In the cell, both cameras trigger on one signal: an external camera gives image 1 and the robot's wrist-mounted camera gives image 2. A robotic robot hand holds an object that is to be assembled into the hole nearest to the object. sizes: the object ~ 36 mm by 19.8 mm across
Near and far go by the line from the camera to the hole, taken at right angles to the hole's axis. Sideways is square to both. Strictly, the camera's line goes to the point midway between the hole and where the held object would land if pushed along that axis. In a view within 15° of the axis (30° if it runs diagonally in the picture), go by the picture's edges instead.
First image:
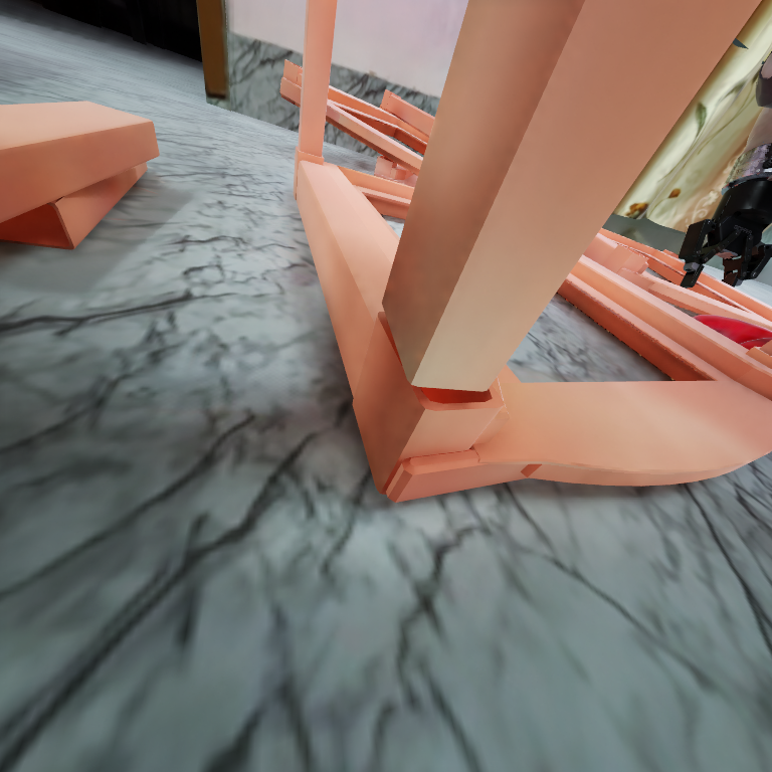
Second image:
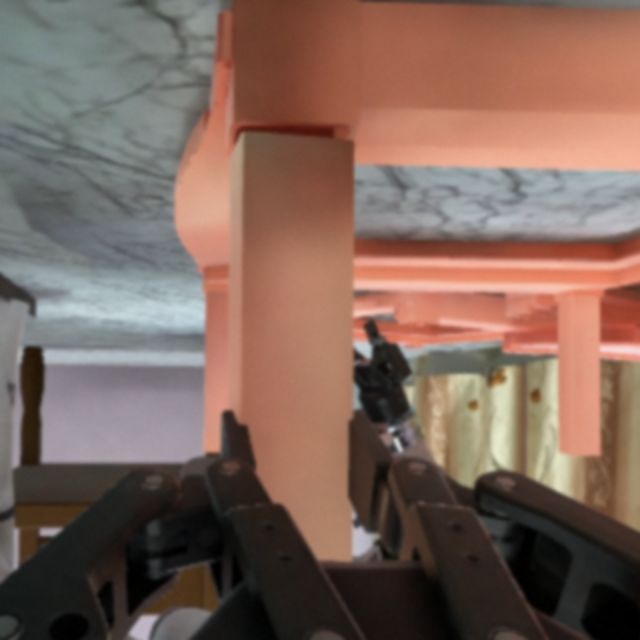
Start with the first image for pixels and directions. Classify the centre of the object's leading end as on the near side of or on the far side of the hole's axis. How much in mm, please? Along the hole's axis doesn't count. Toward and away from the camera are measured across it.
3.1 mm to the near side

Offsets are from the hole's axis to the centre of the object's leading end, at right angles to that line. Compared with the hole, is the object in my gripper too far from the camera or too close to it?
It's too close to the camera.

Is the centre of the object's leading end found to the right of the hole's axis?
no

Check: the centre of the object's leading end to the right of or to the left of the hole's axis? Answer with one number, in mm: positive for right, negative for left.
-3.1

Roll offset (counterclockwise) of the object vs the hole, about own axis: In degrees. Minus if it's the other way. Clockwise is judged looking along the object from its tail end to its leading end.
-7

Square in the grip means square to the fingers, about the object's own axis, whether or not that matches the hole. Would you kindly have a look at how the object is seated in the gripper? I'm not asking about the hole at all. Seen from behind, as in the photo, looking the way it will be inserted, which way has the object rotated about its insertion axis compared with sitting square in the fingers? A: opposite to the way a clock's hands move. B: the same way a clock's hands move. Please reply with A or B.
B
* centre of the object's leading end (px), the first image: (428, 340)
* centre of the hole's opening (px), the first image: (434, 354)
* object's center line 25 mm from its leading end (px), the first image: (473, 239)
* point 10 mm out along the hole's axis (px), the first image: (449, 323)
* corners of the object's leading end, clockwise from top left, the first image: (380, 299), (440, 309), (489, 392), (409, 386)
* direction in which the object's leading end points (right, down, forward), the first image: [-0.27, 0.71, 0.65]
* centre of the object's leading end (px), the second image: (290, 150)
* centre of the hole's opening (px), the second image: (289, 141)
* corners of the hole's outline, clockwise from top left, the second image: (236, 124), (354, 127), (336, 156), (231, 154)
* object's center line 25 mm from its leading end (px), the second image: (289, 227)
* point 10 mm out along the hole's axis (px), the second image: (289, 171)
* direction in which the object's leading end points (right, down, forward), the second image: [0.01, -1.00, 0.02]
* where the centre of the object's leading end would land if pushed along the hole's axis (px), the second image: (290, 135)
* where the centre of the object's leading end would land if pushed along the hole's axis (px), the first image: (421, 354)
